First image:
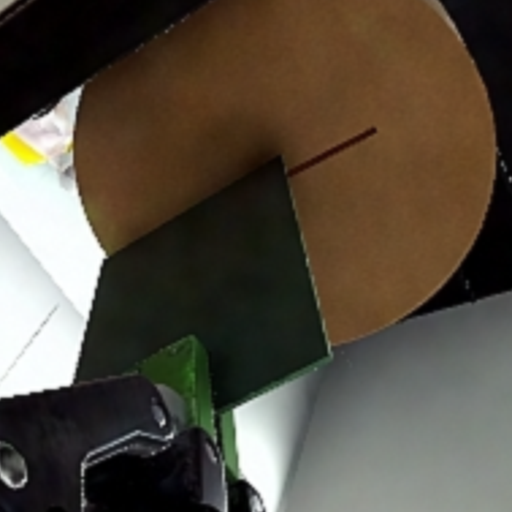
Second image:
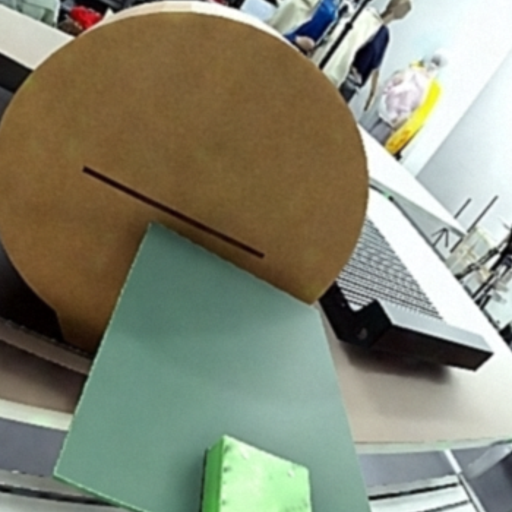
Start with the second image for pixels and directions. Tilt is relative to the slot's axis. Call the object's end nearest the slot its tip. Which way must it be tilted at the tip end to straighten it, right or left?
left
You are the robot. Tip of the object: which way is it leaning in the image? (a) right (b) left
a
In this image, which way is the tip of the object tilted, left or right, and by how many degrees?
Right, 4 degrees
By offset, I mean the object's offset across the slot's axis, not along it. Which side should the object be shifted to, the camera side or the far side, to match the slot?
The camera side, 23.6 mm.
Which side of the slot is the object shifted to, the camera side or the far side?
The far side, 23.6 mm.
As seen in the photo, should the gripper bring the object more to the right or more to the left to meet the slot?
It should bring it more to the left.
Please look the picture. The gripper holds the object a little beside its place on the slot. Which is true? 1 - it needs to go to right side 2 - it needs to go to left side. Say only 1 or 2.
2
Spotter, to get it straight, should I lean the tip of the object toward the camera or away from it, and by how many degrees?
Toward the camera, 9°
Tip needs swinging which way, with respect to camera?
Toward the camera.
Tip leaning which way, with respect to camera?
Away from the camera.
